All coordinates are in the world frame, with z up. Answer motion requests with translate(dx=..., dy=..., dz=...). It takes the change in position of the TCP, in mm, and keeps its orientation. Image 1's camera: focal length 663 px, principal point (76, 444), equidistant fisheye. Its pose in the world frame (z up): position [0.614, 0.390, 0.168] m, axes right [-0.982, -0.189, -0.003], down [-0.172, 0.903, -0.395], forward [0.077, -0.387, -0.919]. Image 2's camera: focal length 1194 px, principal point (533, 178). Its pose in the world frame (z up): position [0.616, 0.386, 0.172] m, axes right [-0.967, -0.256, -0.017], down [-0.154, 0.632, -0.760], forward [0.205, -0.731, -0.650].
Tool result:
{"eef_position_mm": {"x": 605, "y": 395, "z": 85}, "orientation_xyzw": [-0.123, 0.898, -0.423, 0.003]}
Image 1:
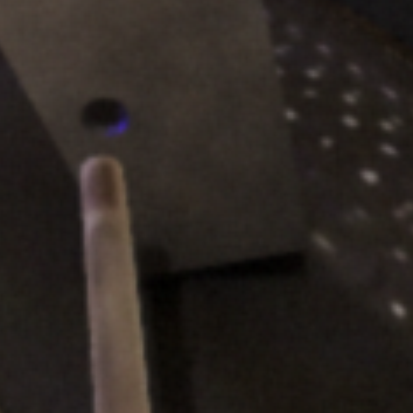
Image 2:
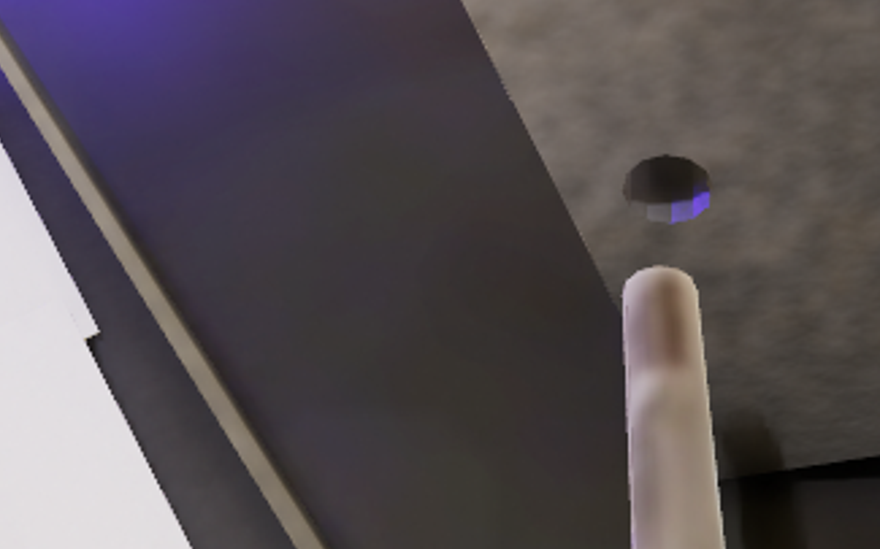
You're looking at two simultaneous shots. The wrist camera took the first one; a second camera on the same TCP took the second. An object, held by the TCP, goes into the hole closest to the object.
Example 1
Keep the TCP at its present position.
translate(dx=0, dy=0, dz=0)

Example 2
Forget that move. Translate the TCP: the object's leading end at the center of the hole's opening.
translate(dx=2, dy=-17, dz=0)
